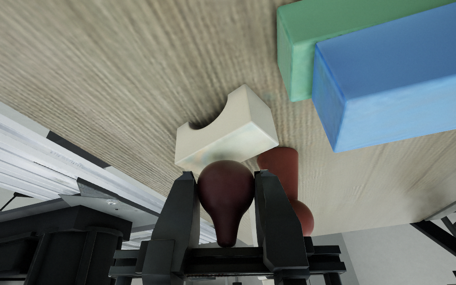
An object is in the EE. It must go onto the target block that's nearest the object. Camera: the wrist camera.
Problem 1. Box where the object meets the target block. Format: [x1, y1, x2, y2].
[120, 75, 330, 285]
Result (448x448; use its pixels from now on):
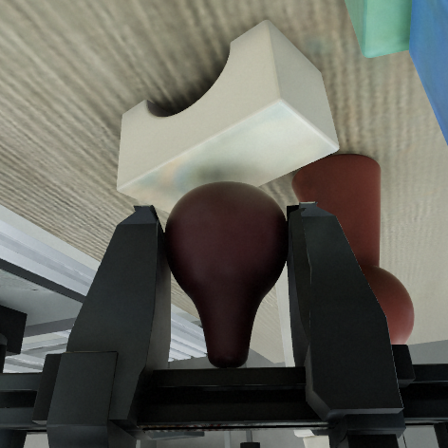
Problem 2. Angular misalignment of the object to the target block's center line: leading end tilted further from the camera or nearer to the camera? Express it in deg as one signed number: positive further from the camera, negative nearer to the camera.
7
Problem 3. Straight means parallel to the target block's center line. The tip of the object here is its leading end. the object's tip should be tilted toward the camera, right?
yes
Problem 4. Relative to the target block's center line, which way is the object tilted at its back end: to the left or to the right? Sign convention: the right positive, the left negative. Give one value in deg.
-3
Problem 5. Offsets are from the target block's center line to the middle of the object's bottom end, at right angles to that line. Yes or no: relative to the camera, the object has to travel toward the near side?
Yes
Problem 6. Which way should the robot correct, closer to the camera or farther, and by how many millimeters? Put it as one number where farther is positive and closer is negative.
-3.1 mm
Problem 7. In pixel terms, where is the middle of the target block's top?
[223, 172]
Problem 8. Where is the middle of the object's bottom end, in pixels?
[226, 210]
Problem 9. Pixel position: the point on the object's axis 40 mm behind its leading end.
[228, 364]
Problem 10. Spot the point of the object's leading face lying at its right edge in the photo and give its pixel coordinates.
[279, 209]
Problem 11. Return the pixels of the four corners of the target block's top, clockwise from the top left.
[114, 191], [281, 100], [342, 150], [184, 221]
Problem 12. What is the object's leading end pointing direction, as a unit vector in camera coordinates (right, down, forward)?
[-0.01, -0.75, 0.66]
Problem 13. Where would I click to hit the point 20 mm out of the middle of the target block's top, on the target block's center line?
[228, 237]
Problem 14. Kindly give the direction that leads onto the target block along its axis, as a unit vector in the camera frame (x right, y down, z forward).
[-0.07, -0.82, 0.57]
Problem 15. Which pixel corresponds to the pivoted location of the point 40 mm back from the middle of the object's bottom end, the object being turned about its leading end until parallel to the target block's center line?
[238, 368]
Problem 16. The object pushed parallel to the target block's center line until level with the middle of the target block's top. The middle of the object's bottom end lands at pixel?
[224, 177]
